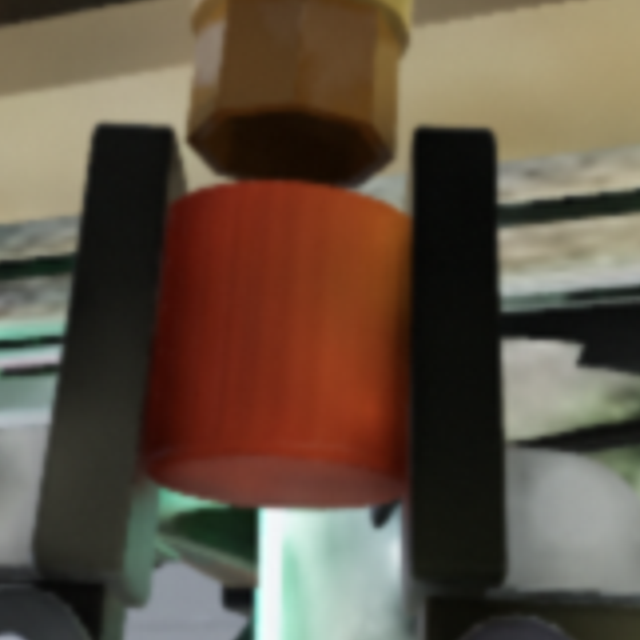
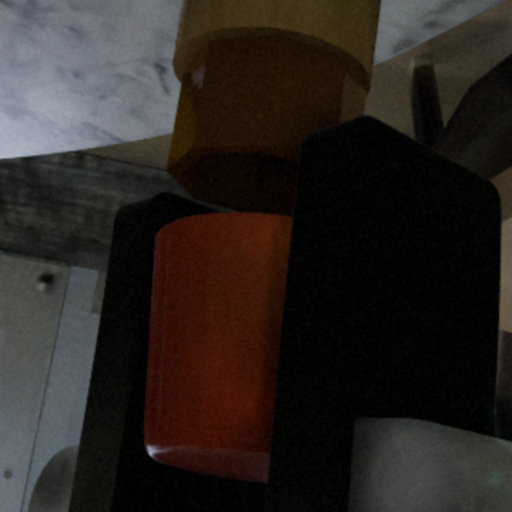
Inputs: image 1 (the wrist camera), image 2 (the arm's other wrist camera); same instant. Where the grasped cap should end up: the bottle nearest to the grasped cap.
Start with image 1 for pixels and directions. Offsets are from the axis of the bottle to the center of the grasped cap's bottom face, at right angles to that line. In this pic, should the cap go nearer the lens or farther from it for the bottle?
Nearer
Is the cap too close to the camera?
No.
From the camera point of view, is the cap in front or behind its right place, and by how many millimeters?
Behind, 2.1 mm
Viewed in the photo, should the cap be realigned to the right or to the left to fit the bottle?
Left
